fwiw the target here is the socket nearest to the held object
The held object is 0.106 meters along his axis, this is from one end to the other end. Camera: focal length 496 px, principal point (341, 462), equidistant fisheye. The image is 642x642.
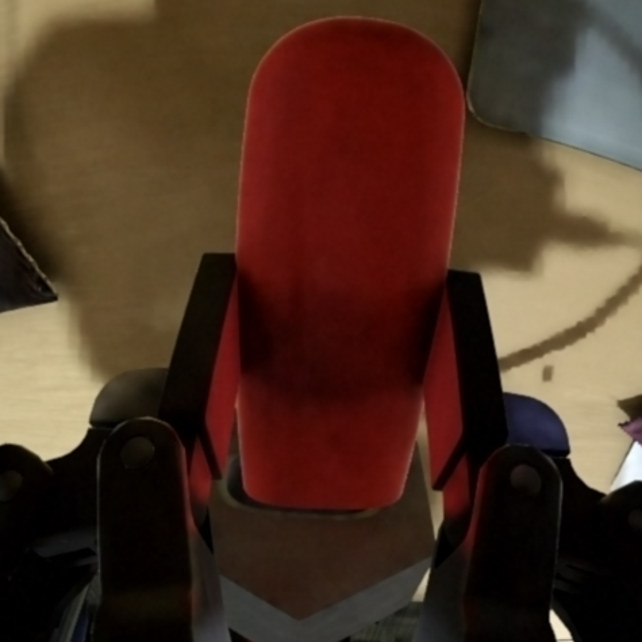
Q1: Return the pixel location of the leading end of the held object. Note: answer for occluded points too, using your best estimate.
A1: (323, 480)
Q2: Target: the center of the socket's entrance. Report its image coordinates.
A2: (301, 481)
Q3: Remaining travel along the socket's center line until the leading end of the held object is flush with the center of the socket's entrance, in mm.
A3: 20.7 mm
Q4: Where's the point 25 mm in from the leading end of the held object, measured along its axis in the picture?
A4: (328, 409)
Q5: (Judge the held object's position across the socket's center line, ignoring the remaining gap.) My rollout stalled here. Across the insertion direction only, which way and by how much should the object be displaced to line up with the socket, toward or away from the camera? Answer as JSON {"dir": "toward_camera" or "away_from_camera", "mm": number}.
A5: {"dir": "away_from_camera", "mm": 16.4}
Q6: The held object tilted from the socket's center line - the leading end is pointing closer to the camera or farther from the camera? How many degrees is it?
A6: 1° farther
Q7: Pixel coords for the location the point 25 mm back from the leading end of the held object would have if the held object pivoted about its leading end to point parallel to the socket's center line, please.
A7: (336, 408)
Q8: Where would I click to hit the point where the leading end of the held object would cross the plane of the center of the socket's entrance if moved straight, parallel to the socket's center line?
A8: (314, 525)
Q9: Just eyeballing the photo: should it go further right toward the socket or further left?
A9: It should go further left.
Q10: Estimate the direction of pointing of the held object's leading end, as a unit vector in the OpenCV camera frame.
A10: [-0.08, 0.68, 0.73]
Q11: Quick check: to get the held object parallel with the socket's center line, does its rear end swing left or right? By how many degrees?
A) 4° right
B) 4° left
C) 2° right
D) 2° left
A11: A
